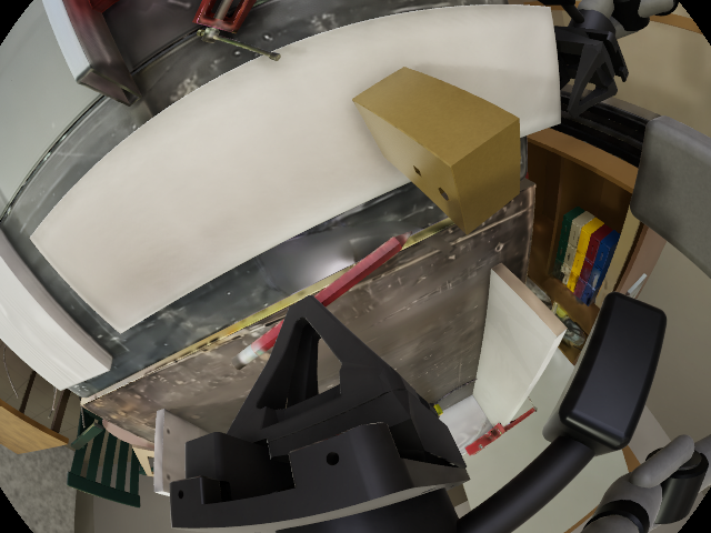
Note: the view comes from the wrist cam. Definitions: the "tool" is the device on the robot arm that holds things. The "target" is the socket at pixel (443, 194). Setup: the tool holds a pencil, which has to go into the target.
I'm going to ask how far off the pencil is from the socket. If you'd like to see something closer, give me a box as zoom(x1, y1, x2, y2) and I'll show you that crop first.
zoom(360, 180, 480, 300)
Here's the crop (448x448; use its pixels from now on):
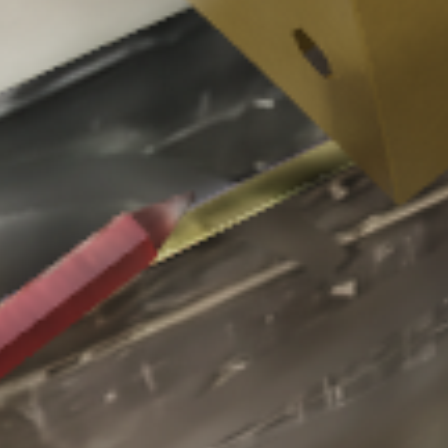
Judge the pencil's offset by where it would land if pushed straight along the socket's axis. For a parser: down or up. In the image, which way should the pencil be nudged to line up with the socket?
up
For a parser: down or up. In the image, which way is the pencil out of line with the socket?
down
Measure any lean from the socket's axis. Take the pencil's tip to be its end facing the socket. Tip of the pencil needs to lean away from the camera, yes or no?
No
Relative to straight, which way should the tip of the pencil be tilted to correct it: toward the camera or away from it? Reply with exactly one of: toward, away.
toward
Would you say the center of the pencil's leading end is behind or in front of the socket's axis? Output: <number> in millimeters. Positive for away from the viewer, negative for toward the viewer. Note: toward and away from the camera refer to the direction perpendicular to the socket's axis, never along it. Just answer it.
10
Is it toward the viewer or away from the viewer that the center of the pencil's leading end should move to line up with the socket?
toward
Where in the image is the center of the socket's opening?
(312, 53)
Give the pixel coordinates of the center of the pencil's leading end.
(196, 192)
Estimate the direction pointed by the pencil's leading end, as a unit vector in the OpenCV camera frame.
[0.80, -0.60, 0.03]
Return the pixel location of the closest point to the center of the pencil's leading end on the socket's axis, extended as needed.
(177, 154)
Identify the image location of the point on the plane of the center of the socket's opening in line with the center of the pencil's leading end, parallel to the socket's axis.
(322, 97)
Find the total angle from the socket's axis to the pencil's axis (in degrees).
8.7°
